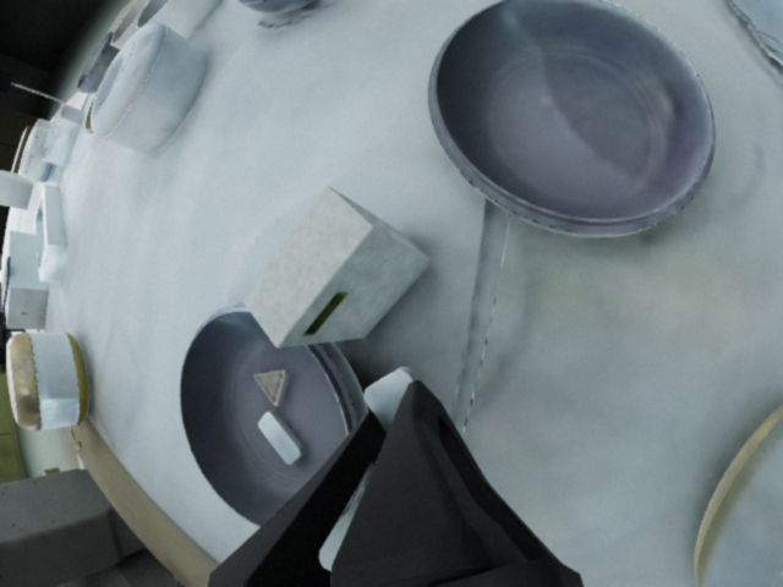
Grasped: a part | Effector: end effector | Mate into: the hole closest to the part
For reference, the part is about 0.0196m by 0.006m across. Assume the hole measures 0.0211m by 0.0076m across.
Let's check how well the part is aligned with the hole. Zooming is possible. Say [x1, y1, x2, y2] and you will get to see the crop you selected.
[240, 230, 450, 440]
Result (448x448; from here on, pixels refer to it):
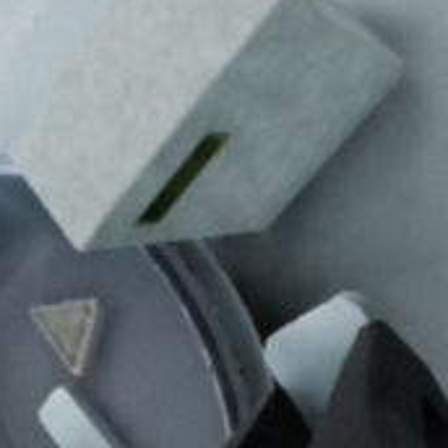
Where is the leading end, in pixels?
[306, 314]
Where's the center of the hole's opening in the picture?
[181, 180]
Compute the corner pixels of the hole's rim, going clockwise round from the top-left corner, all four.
[205, 135], [227, 138], [159, 220], [136, 222]
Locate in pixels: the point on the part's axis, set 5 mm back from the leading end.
[322, 340]
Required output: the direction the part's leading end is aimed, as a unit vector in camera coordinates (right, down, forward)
[-0.53, -0.83, 0.16]
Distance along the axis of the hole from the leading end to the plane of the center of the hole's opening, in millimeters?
33.8 mm
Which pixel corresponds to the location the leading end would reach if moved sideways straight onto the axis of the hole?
[306, 320]
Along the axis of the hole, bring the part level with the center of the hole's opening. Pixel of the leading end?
[177, 170]
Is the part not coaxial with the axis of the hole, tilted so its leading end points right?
yes
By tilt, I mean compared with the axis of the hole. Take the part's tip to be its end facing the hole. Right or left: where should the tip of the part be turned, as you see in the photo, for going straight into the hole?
left
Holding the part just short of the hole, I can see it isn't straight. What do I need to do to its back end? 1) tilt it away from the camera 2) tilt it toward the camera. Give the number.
2
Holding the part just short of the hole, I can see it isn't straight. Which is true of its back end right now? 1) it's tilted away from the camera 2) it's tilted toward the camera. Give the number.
1
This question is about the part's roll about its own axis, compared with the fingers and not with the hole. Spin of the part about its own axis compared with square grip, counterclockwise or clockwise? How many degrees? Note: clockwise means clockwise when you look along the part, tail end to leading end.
counterclockwise, 1 degree
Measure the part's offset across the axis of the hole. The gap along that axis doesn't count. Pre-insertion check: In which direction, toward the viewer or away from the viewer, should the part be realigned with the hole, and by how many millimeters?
Away from the viewer, 4.7 mm
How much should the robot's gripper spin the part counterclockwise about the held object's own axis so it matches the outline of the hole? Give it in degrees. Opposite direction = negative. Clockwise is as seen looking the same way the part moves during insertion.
-1
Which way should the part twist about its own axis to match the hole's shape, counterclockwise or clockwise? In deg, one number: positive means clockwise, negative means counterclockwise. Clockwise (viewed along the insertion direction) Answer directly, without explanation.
1
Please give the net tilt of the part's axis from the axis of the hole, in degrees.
15 degrees
